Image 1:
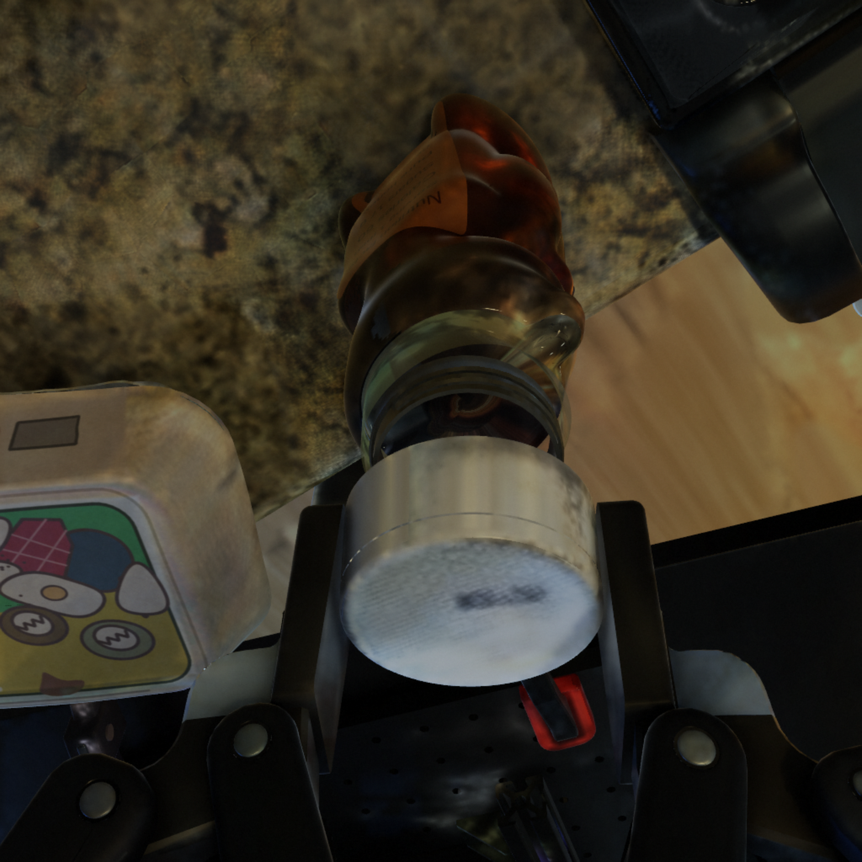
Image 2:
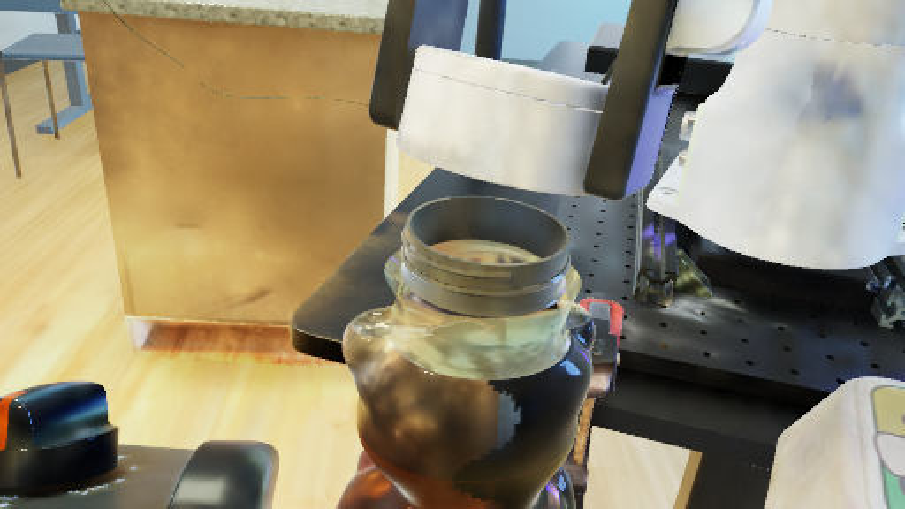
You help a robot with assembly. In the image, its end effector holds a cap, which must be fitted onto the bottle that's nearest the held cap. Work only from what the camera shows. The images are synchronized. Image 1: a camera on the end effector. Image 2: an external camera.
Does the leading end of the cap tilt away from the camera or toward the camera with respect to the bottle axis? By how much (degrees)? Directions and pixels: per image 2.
11° toward

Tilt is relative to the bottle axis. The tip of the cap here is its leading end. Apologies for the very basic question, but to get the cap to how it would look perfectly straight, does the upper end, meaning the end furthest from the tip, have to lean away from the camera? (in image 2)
No

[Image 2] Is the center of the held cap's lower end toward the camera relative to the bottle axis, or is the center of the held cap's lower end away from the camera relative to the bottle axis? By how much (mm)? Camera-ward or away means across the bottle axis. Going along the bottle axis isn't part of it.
1.4 mm away

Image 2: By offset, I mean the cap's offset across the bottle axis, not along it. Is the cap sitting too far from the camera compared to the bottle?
Yes

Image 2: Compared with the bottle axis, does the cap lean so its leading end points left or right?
left

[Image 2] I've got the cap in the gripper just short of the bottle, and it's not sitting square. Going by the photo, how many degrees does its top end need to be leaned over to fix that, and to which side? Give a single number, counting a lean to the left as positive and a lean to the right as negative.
7°

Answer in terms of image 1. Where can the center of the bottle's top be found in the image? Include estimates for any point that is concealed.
[466, 470]

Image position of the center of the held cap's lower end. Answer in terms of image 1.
[469, 522]

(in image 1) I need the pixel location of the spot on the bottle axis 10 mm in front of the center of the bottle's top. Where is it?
[468, 505]

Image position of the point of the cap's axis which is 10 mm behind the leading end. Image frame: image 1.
[470, 572]

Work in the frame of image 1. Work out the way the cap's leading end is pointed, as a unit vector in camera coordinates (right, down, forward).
[0.01, -0.70, 0.71]

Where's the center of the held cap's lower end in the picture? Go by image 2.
[498, 165]

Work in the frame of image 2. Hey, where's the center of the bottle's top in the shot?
[488, 227]

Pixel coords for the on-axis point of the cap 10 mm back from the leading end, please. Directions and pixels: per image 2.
[510, 114]

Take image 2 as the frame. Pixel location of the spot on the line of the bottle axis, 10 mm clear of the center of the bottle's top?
[493, 180]

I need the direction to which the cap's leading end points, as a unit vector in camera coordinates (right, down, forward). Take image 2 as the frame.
[-0.21, 0.94, 0.28]

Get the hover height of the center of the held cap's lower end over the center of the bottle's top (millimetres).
12.7

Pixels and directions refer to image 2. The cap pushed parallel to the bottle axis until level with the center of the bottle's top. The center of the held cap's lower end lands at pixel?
[492, 224]

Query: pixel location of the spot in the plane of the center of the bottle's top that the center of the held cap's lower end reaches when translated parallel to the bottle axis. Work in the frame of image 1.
[466, 478]
